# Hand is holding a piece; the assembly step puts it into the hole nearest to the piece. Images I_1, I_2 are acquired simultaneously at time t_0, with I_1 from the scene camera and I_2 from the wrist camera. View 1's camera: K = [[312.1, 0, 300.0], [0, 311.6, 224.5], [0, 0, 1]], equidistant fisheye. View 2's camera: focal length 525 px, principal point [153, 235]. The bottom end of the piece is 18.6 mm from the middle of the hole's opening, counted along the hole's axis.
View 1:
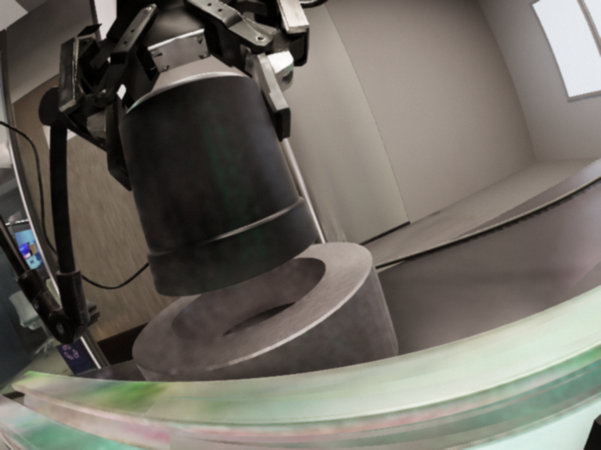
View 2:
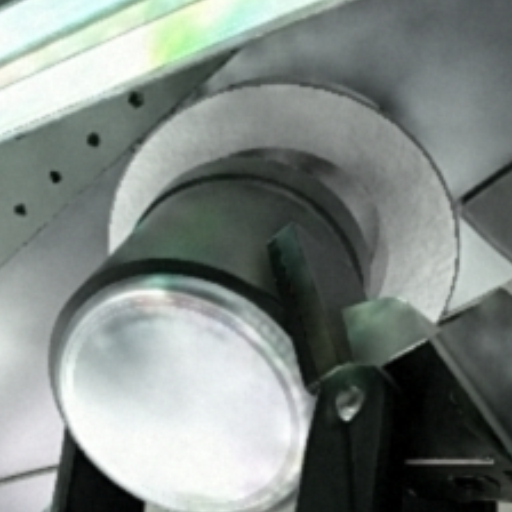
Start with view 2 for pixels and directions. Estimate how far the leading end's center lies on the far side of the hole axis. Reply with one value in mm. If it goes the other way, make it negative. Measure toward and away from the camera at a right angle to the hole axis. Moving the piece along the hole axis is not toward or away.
-0.6
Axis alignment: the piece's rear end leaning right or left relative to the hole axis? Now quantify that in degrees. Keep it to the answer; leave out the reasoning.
4° left
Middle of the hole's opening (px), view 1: [246, 293]
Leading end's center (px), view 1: [235, 257]
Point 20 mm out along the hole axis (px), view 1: [229, 254]
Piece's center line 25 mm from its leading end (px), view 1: [216, 203]
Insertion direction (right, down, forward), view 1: [0.35, 0.92, 0.16]
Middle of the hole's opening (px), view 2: [267, 258]
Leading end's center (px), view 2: [244, 272]
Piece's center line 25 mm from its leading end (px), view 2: [228, 306]
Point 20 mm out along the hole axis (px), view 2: [263, 281]
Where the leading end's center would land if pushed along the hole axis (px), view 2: [250, 252]
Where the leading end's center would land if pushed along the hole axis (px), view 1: [252, 294]
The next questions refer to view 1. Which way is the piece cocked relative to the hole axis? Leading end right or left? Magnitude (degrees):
3° left
